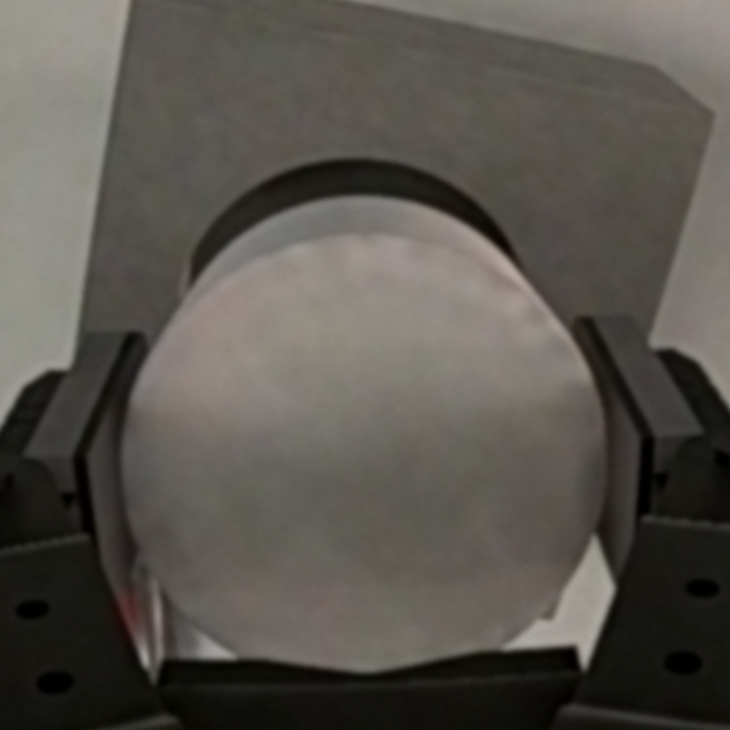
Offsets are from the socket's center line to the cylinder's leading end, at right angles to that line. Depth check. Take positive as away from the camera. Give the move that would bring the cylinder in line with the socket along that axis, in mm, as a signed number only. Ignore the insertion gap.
+6

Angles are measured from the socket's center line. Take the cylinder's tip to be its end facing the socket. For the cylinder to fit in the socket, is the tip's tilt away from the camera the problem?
Yes
